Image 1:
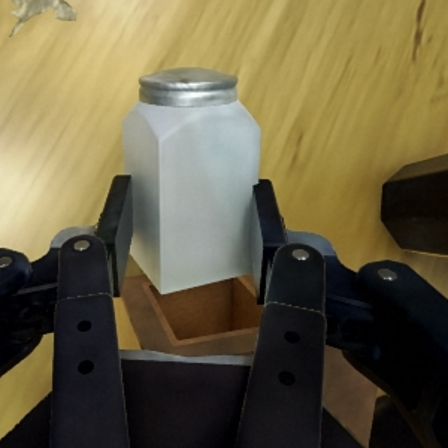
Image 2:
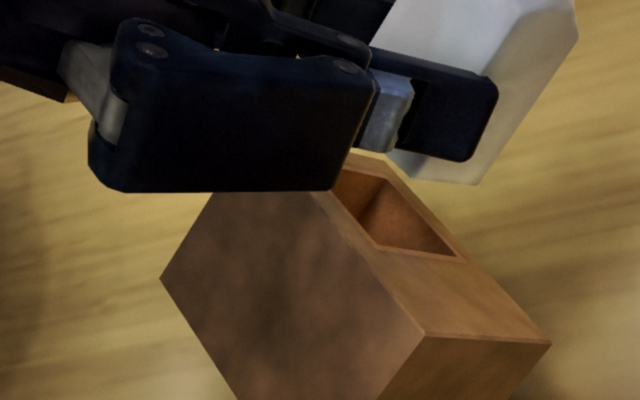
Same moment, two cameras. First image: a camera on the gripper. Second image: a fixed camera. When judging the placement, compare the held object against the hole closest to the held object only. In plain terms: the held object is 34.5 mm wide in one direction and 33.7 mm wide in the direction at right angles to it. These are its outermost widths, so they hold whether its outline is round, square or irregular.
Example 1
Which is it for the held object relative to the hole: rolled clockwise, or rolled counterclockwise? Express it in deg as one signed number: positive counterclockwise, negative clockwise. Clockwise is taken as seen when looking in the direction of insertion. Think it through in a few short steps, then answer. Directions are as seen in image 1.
Across its leading end, its midline runs from (142, 270) to (228, 252)
Matched to the hole, that would run from (140, 268) to (231, 254)
So it's rolled about 6° counterclockwise
Answer: 6
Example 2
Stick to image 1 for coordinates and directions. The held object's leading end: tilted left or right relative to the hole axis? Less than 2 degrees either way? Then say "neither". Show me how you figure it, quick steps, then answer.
Leading end at (187, 261)
50 mm back along its center line: (187, 123)
If it were straight, that would be at (190, 123)
The difference has a component of 2.6 px left
At about 3.06 px/mm, that's 2.6 / 3.06 = 0.8 mm
Its rear end leans asin(0.8 / 50) = 1° that way, so its leading end points right
Answer: neither
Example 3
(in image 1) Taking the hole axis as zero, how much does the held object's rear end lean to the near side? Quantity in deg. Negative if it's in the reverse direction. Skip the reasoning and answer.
1
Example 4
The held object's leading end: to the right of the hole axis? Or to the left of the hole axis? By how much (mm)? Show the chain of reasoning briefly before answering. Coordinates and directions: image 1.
Leading end at (187, 261), hole at (209, 302)
Gap along the axis ≈ 16.4 mm
Pushed straight in, it lands at (185, 301)
Its miss has a component of 23.1 px left
Scale that way ≈ 2.75 px/mm
Offset = 23.1 / 2.75 = 8.4 mm
Answer: 8.4 mm left
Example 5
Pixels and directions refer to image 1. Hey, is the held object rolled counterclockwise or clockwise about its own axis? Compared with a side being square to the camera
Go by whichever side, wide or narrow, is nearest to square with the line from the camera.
Counterclockwise
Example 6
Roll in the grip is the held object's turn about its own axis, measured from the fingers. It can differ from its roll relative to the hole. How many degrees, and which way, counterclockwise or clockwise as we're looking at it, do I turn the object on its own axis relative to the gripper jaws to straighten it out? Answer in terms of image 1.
27 degrees clockwise
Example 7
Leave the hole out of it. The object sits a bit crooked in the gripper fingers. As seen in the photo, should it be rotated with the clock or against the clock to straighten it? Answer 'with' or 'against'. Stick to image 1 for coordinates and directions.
with
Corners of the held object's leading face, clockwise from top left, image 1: (126, 250), (207, 234), (254, 273), (161, 296)
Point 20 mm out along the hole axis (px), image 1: (211, 252)
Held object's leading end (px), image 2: (405, 147)
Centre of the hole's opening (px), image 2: (382, 209)
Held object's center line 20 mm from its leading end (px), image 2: (443, 87)
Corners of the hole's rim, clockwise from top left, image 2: (305, 160), (386, 178), (458, 257), (377, 244)
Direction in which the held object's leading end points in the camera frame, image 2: [-0.50, 0.79, 0.35]
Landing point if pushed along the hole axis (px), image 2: (373, 193)
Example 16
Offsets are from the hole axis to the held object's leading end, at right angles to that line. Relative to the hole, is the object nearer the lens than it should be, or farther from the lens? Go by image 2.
Farther
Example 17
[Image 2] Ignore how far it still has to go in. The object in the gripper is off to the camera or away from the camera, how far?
Away from the camera, 7.0 mm.
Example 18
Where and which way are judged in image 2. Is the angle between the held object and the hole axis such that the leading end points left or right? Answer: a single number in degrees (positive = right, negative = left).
2
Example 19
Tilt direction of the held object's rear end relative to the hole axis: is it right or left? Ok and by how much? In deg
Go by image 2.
2 degrees left
